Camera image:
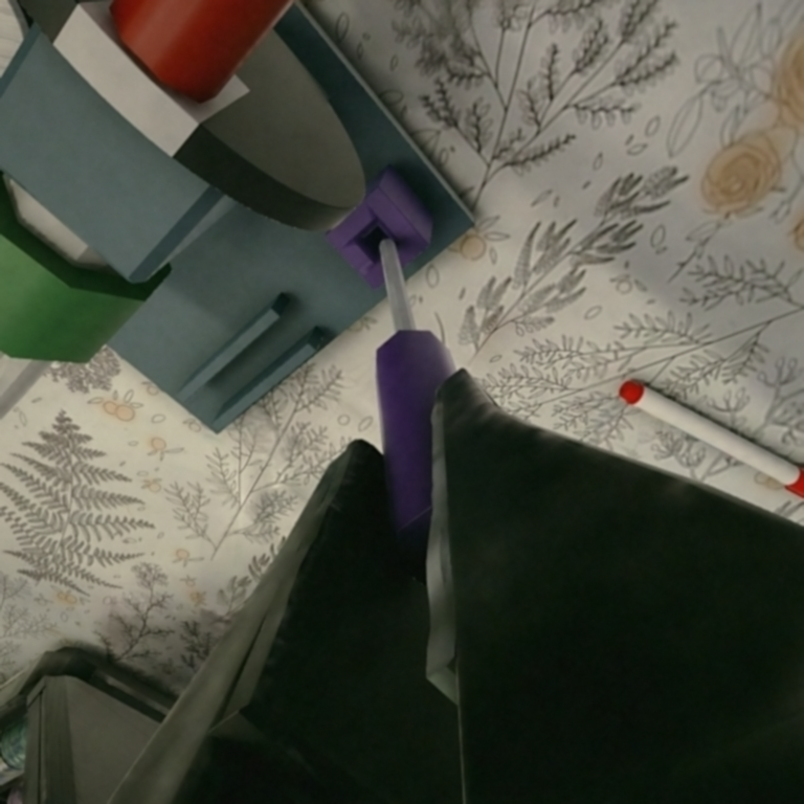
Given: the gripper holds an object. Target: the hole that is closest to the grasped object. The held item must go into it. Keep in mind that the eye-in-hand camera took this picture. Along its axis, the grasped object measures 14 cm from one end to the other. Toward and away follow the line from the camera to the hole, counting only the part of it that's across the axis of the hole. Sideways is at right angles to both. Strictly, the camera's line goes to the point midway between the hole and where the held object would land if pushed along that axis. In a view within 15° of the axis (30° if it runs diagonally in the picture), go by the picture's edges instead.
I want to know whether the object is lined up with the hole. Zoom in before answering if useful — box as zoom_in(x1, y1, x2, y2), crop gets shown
zoom_in(330, 200, 440, 310)
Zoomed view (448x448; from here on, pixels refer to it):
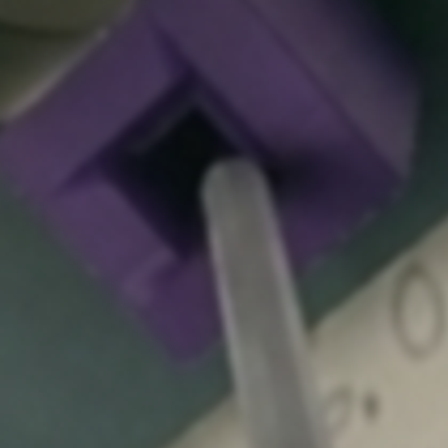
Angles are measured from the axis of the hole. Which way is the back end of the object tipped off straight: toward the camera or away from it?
The back end is tipped toward the camera.
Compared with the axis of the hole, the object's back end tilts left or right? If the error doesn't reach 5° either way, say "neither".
Right
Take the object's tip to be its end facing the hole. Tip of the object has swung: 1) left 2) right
1
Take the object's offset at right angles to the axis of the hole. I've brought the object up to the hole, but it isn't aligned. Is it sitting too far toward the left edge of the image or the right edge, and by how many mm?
The right edge, 3.7 mm
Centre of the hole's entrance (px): (191, 168)
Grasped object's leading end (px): (233, 181)
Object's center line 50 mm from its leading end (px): (281, 412)
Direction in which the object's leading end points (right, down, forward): [-0.09, -0.53, 0.84]
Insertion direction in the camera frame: [0.09, -0.55, 0.83]
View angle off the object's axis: 17.6°
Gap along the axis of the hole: 1.8 mm
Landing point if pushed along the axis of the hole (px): (235, 174)
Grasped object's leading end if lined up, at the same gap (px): (188, 175)
